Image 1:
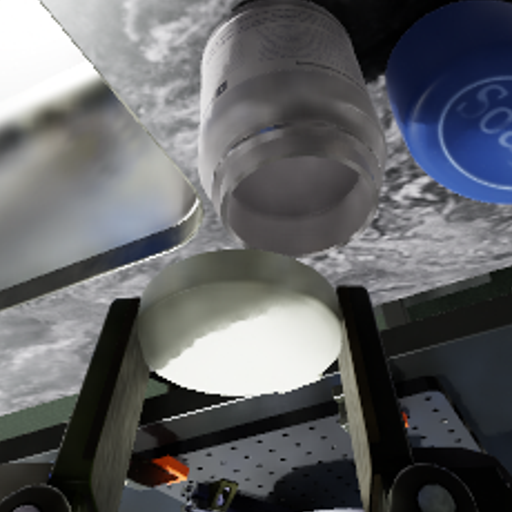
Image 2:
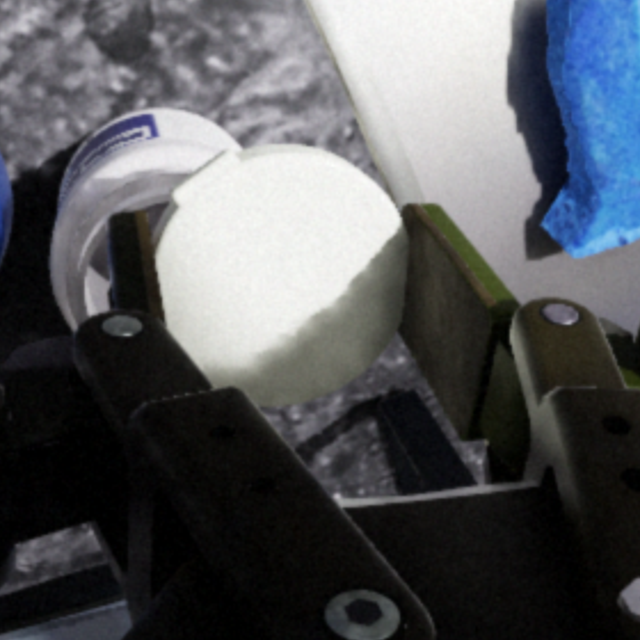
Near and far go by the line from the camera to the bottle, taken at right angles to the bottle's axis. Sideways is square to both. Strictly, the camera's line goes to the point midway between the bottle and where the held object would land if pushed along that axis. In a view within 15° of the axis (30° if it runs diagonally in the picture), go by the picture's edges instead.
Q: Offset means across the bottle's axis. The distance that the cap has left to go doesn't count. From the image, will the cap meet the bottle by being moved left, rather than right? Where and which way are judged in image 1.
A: No

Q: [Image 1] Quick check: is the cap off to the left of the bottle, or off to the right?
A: It's off to the left.

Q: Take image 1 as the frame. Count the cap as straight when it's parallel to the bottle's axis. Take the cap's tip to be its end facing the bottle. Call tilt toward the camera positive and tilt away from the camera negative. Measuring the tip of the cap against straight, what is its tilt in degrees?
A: -2°

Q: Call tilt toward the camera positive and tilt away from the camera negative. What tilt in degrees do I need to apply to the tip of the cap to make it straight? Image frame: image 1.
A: +2°

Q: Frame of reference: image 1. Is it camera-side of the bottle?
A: No.

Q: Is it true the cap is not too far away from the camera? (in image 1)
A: No

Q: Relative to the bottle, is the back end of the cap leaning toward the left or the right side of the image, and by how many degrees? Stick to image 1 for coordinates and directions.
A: Toward the left side, 2 degrees

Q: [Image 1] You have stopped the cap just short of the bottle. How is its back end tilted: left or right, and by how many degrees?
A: Left, 2°
